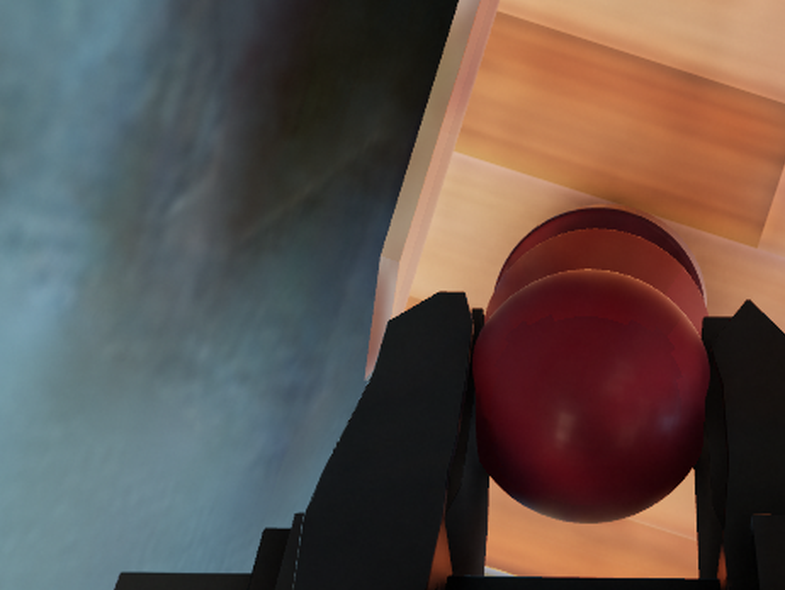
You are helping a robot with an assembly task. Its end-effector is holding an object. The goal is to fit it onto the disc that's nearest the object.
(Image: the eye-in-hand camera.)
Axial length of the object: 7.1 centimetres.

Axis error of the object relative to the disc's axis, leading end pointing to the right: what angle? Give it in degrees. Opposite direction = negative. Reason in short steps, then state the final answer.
Leading end at (596, 343)
50 mm back along its center line: (590, 389)
If it were straight, that would be at (593, 396)
The difference has a component of 2.1 px to the left
At about 7.86 px/mm, that's 2.1 / 7.86 = 0.3 mm
Its tail end leans asin(0.3 / 50) = 0° that way
Answer: 0

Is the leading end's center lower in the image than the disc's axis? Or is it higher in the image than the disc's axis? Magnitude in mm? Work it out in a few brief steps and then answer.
Leading end at (596, 343), disc at (598, 315)
Gap along the axis ≈ 20.1 mm
Pushed straight on, it lands at (597, 329)
Its miss has a component of 14.1 px toward the bottom of the picture
Scale that way ≈ 5.33 px/mm
Offset = 14.1 / 5.33 = 2.6 mm
Answer: 2.6 mm lower

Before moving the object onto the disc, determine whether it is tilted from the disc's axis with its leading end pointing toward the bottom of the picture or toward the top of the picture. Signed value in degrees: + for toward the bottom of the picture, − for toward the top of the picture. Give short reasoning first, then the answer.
Leading end at (596, 343)
50 mm back along its center line: (590, 389)
If it were straight, that would be at (593, 396)
The difference has a component of 7.4 px toward the top of the picture
At about 7.79 px/mm, that's 7.4 / 7.79 = 0.9 mm
Its tail end leans asin(0.9 / 50) = 1° that way, so its leading end points toward the bottom of the picture
Answer: 1

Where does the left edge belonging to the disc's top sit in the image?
(489, 315)

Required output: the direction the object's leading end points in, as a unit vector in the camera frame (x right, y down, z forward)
[0.02, -0.05, 1.00]

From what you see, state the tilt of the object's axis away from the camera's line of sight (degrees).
7

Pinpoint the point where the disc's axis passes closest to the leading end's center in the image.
(597, 328)
